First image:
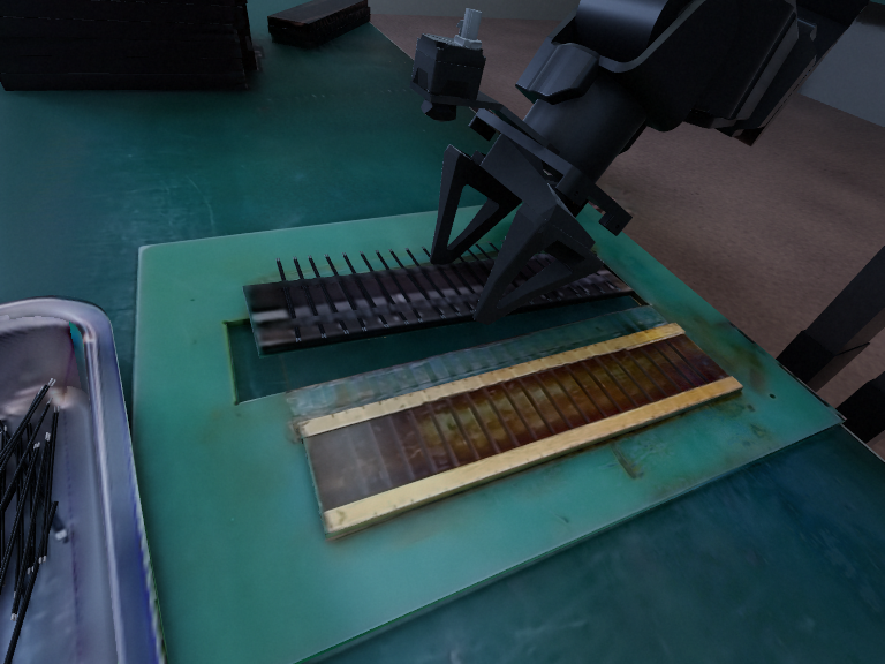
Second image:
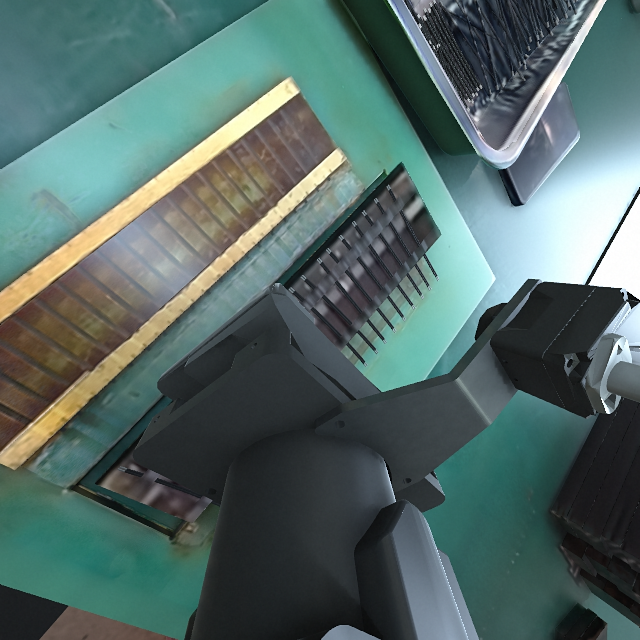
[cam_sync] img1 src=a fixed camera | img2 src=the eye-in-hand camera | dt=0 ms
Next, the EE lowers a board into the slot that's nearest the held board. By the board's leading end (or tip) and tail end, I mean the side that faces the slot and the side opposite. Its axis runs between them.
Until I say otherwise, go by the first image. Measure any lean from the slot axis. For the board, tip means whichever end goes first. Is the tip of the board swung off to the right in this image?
No.

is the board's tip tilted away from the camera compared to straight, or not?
no

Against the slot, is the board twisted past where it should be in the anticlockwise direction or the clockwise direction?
anticlockwise
